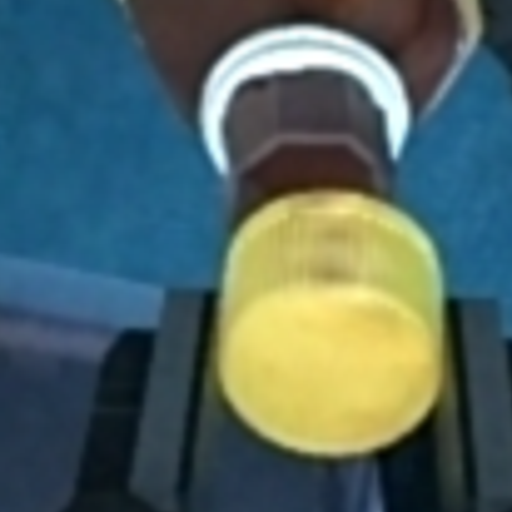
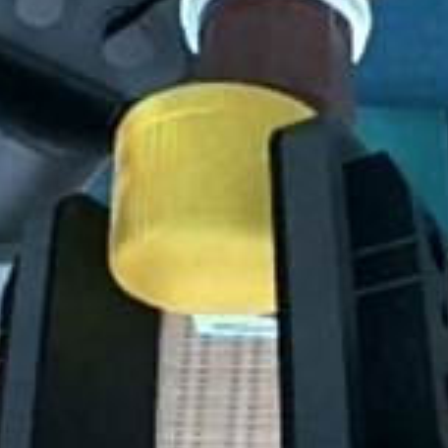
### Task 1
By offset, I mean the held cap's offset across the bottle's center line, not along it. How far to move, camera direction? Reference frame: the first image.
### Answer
8 mm toward the camera.
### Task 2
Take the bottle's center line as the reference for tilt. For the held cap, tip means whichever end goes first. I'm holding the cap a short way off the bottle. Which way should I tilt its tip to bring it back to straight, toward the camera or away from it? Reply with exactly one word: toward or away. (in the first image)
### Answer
toward
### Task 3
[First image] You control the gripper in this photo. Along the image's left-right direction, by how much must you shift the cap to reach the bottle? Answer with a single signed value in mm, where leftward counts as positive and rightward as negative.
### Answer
+2 mm
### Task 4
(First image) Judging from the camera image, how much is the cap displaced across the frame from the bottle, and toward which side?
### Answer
2 mm toward the right
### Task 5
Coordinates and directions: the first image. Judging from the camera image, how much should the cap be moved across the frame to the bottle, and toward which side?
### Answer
2 mm toward the left
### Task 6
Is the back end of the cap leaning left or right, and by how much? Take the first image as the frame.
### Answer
Left, 5°
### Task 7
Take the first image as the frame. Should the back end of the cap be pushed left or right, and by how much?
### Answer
Right, 5°
